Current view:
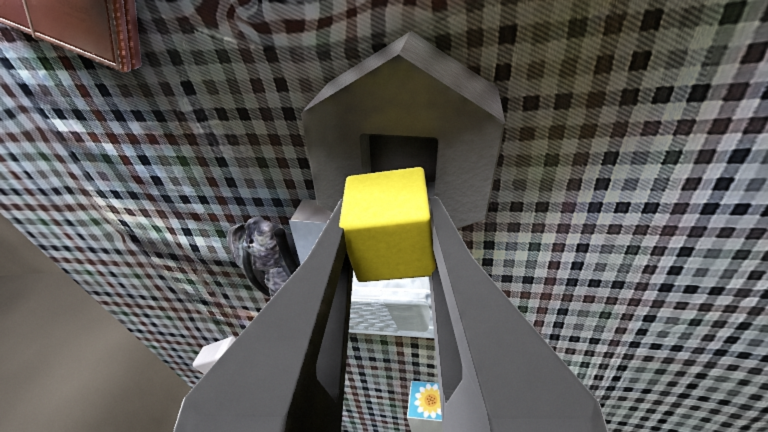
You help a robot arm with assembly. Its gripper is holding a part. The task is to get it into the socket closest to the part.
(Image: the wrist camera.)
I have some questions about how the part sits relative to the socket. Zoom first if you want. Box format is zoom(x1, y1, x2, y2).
zoom(290, 80, 500, 290)
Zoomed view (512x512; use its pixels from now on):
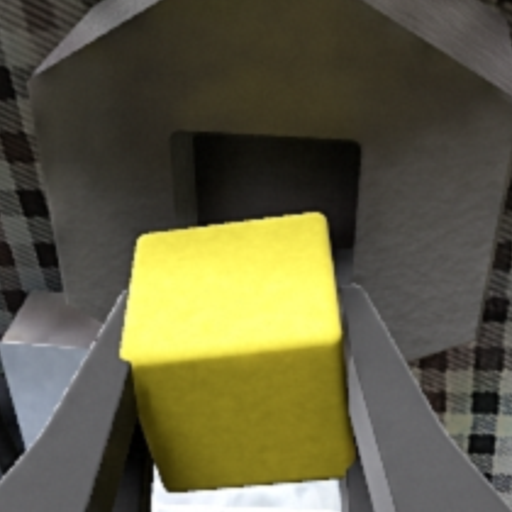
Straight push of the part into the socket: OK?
Not yet. Swing the part's back end 9 degrees to the left, pivoting on its leading end. Turn it 8 degrees clockwise, as seen from its back end. Move the part 2.2 mm nearer to the camera. Then guide it straight in.
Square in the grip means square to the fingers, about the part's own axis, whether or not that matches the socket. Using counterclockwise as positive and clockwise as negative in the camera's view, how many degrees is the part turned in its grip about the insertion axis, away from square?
+8°
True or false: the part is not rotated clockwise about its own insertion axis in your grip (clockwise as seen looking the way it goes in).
True
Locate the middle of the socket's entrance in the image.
[263, 219]
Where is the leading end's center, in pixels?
[244, 292]
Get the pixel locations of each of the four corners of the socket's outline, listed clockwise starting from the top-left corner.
[168, 129], [362, 140], [350, 300], [180, 285]
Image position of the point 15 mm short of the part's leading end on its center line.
[243, 360]
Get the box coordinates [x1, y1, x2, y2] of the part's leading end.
[135, 206, 341, 366]
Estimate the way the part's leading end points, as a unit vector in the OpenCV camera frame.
[0.02, -0.66, 0.75]
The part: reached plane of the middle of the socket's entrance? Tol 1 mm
no
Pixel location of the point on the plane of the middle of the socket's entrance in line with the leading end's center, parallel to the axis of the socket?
[261, 229]
